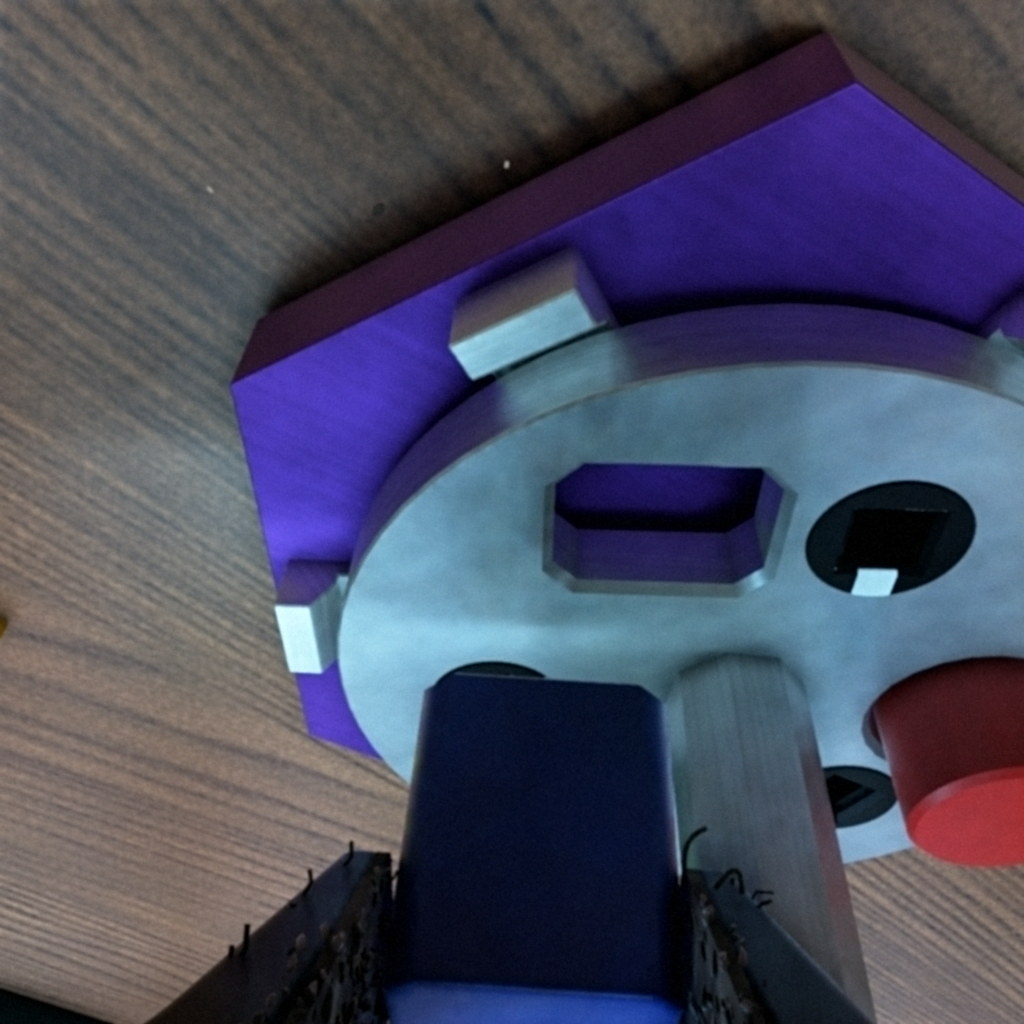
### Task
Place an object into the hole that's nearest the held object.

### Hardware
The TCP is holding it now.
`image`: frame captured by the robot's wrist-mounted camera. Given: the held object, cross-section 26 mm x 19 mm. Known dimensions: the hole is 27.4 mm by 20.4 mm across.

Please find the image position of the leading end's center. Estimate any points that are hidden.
[542, 723]
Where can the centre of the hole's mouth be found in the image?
[664, 534]
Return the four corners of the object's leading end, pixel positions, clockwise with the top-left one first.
[424, 665], [669, 680], [648, 774], [430, 761]
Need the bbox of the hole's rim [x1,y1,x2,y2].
[546, 465, 789, 595]
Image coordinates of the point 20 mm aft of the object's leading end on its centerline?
[535, 898]
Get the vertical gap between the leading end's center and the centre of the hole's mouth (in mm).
22
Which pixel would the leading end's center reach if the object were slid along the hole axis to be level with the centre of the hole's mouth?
[546, 575]
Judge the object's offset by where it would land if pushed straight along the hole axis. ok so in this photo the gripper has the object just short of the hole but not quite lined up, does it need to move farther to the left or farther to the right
farther to the right
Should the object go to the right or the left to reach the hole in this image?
The right
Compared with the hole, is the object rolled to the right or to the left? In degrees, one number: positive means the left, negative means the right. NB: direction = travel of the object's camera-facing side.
-1
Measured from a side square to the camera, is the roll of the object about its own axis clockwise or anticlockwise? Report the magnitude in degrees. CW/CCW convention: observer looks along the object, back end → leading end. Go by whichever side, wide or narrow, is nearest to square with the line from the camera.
1 degree clockwise
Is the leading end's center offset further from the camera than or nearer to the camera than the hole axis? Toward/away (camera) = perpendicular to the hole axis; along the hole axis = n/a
further
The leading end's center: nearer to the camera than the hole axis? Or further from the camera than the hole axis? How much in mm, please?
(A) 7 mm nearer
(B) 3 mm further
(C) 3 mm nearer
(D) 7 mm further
D
